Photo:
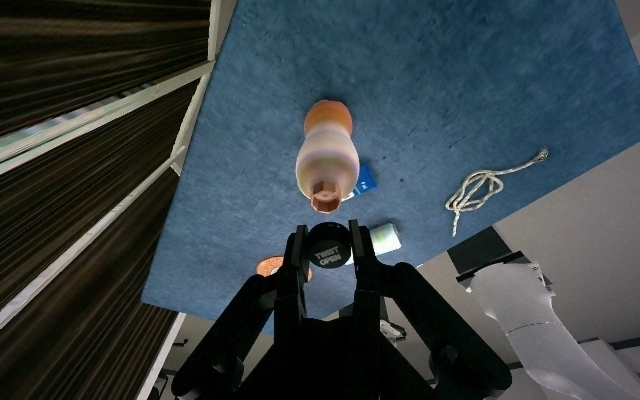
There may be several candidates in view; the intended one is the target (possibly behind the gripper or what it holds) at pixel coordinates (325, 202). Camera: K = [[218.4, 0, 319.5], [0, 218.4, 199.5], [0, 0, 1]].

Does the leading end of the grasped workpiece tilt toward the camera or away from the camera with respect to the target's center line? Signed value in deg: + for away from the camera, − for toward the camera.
+6
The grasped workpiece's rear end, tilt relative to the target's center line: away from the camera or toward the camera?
toward
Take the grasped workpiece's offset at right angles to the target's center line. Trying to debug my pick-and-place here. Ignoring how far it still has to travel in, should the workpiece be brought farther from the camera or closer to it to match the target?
Closer
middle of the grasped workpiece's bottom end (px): [329, 238]
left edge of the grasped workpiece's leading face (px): [307, 238]
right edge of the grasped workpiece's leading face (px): [351, 238]
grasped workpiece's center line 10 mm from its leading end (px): [329, 247]
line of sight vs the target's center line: 41°
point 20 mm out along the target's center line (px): [325, 218]
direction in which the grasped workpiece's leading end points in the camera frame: [0.03, -0.56, 0.82]
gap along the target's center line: 35 mm
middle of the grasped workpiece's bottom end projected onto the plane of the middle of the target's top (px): [328, 207]
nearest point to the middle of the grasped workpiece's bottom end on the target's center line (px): [325, 233]
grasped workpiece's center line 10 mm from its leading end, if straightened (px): [329, 248]
